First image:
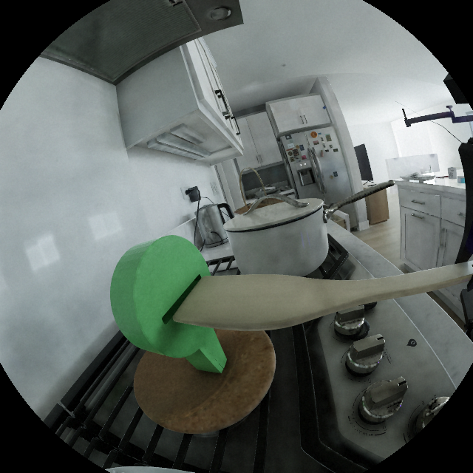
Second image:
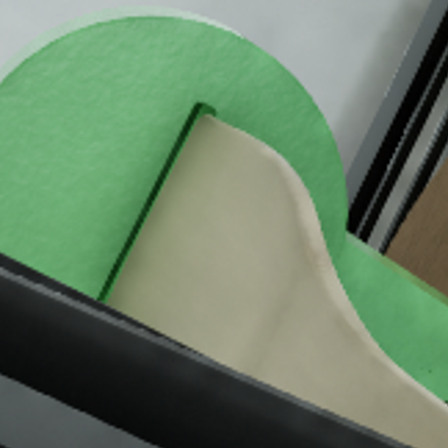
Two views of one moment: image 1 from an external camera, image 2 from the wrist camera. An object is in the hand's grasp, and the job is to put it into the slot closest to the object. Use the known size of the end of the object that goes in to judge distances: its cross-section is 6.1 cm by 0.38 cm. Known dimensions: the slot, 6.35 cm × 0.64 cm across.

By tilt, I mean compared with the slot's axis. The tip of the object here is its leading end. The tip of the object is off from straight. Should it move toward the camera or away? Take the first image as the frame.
away
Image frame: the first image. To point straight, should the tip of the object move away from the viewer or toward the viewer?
away
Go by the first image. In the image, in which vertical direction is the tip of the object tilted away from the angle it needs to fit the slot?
Up
